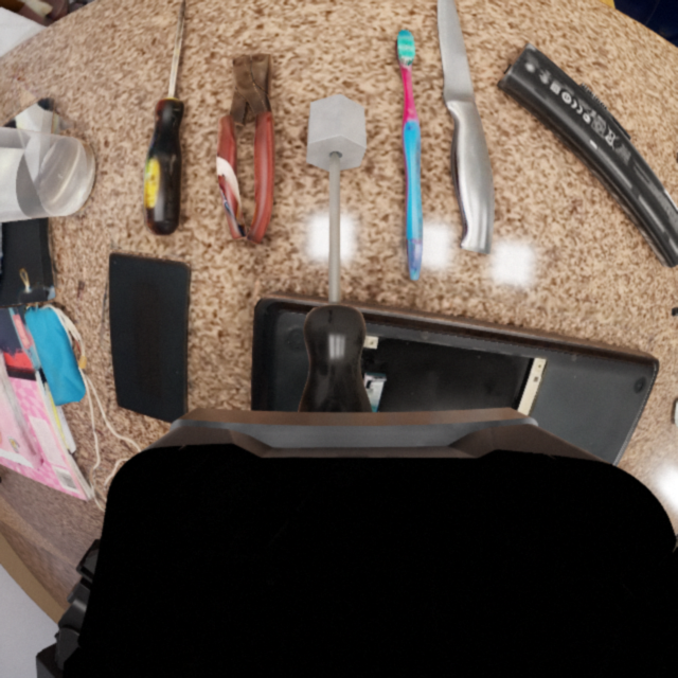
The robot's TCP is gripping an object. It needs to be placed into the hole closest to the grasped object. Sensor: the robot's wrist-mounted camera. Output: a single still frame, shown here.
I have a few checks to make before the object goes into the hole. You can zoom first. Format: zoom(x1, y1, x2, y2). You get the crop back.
zoom(300, 130, 410, 240)
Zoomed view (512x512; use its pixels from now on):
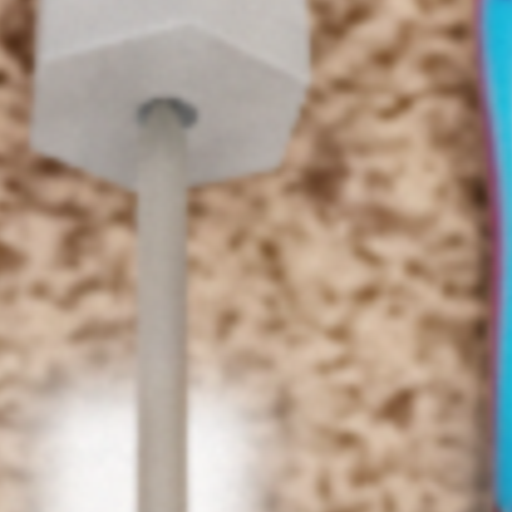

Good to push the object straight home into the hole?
Not yet. Shift the object 3.4 mm away from the camera. Then push it straight in.

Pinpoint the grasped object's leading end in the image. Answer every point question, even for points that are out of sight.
[162, 102]

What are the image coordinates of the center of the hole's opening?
[166, 116]

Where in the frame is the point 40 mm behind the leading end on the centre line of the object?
[163, 436]

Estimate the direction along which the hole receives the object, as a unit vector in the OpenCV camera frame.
[-0.01, -0.99, 0.12]

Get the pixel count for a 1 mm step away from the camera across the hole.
5.5

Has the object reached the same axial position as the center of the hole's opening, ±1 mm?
yes

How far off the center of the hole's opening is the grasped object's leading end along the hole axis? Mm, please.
0.7 mm

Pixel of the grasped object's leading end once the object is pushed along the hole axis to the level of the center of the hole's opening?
[162, 97]
